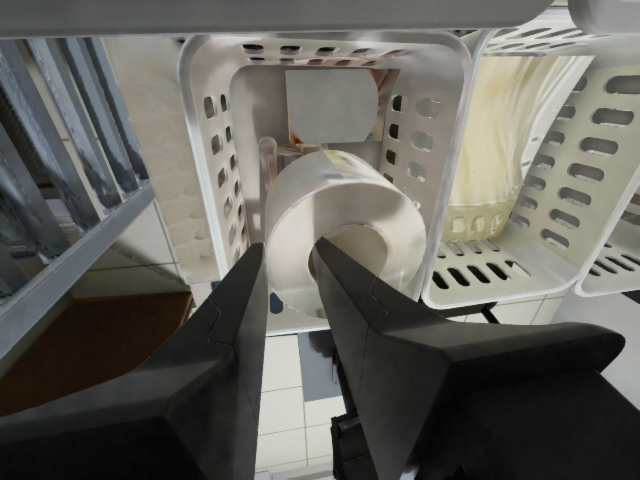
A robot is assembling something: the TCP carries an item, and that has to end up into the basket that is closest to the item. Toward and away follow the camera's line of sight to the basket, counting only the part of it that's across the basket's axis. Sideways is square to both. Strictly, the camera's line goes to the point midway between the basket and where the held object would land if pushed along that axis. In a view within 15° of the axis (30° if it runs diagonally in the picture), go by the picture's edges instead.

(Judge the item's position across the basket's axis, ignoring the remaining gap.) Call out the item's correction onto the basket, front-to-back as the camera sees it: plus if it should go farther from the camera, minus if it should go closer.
+8 mm

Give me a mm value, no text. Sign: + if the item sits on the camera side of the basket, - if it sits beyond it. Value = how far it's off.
8
